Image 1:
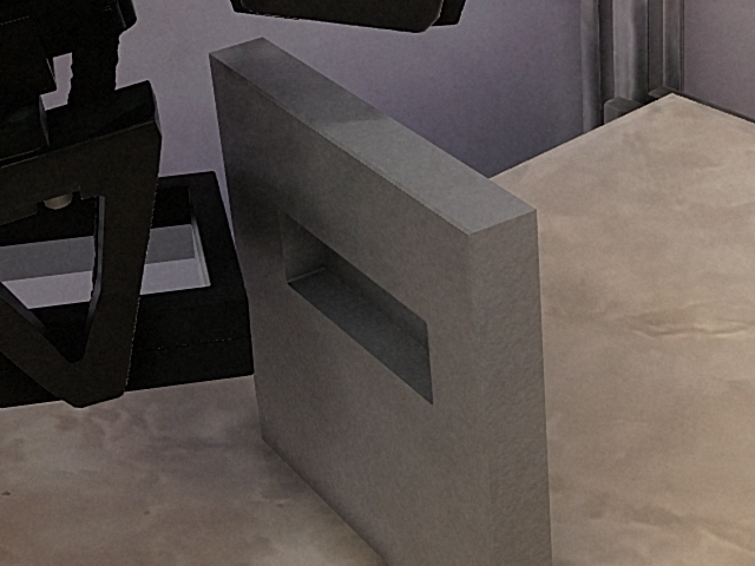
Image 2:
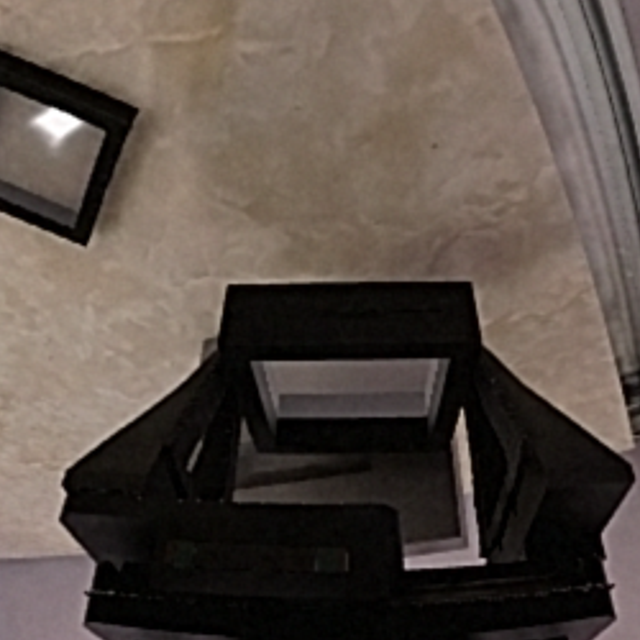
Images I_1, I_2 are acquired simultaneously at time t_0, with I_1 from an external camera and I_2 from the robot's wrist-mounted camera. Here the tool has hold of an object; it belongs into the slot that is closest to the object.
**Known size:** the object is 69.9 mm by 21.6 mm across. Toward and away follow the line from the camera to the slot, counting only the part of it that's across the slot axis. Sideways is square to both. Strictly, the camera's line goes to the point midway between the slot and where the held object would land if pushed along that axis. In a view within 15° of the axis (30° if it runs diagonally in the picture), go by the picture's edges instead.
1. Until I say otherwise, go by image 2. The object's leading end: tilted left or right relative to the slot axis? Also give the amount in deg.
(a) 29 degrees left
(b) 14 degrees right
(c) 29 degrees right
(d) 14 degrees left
d
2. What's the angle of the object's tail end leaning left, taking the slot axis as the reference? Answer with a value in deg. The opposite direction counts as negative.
-14
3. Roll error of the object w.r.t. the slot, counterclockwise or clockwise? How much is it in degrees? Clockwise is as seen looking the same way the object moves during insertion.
0 degrees
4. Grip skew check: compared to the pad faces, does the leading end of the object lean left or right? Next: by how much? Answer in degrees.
1 degree left
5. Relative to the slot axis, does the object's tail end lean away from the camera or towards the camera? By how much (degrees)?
15 degrees towards
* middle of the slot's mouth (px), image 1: (351, 301)
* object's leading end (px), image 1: (234, 267)
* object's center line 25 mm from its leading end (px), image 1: (134, 279)
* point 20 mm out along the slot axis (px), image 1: (278, 328)
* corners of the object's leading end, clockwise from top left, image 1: (215, 169), (248, 297), (255, 376), (221, 241)
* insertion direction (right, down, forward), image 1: [0.86, -0.32, 0.41]
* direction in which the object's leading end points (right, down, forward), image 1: [0.98, -0.12, 0.14]
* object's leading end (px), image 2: (352, 428)
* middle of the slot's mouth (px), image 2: (289, 458)
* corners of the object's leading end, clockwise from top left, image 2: (261, 403), (443, 401), (448, 452), (256, 455)
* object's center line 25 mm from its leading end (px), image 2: (351, 395)
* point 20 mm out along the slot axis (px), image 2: (266, 436)
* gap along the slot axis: 14.9 mm
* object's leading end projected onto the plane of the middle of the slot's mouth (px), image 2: (365, 445)
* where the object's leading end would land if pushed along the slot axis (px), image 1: (286, 248)
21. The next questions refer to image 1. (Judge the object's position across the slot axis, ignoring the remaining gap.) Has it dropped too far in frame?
No
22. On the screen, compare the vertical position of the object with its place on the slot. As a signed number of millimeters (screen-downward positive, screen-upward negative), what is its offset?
-17.7 mm
